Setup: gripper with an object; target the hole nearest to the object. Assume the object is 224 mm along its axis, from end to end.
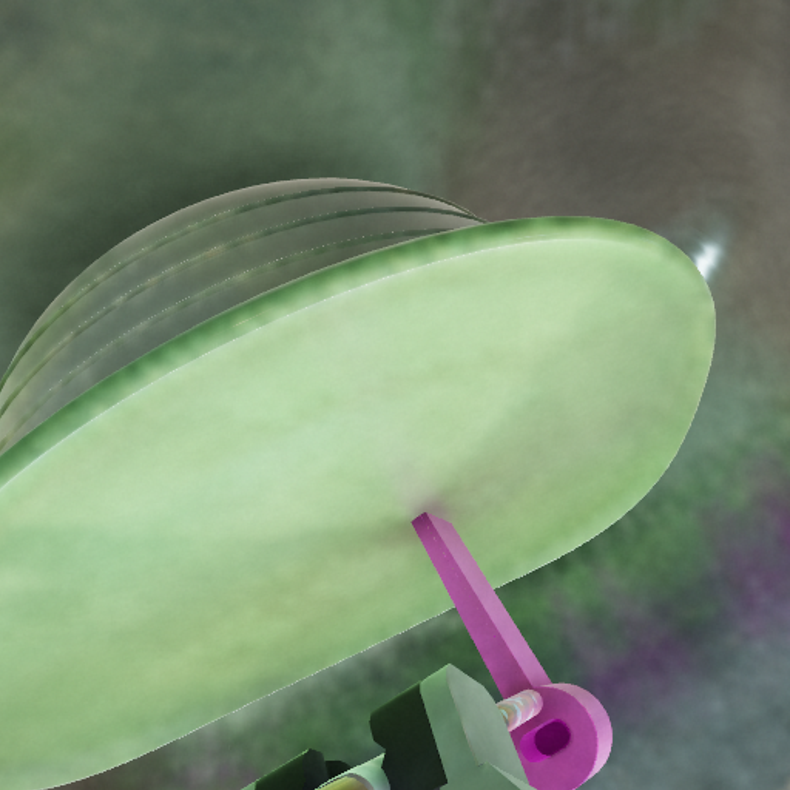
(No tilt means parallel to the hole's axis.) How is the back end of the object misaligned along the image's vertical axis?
Tilted down

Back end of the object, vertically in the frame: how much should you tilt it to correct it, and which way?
3.2°, up

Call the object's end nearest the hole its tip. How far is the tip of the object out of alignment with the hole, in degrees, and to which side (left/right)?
2.2 degrees, left

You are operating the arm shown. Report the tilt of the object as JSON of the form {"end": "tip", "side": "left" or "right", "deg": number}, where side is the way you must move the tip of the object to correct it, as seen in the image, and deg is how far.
{"end": "tip", "side": "right", "deg": 2.2}

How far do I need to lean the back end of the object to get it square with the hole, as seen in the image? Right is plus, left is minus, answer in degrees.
-2.2°

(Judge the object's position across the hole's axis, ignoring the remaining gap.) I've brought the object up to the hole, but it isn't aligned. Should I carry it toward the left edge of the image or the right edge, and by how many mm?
The right edge, 6.2 mm

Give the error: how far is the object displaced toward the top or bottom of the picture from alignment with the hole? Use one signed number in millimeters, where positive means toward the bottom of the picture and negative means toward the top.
-8.2 mm

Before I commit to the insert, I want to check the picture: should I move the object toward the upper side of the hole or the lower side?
Move it toward the lower side in the picture.

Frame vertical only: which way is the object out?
Toward the top
